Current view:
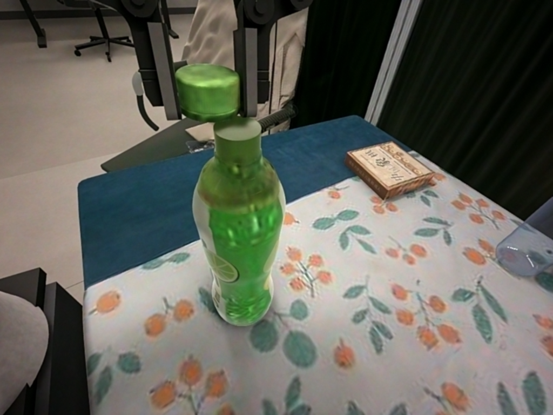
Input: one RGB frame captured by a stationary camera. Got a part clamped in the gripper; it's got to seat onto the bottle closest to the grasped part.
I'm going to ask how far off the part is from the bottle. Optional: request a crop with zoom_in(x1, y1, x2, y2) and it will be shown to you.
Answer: zoom_in(150, 40, 310, 200)
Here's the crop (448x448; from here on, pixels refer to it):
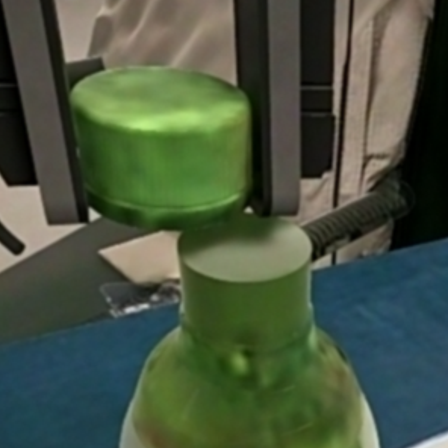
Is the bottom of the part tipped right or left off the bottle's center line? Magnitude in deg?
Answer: left, 2 degrees
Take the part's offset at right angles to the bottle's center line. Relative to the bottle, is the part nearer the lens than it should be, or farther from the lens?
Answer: Farther
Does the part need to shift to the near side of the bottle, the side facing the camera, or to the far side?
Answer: near
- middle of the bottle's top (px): (244, 244)
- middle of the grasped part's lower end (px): (168, 191)
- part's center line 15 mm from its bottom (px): (162, 105)
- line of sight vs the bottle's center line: 61 degrees
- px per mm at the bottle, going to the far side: 2.7
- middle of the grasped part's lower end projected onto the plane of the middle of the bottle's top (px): (173, 229)
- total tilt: 2 degrees
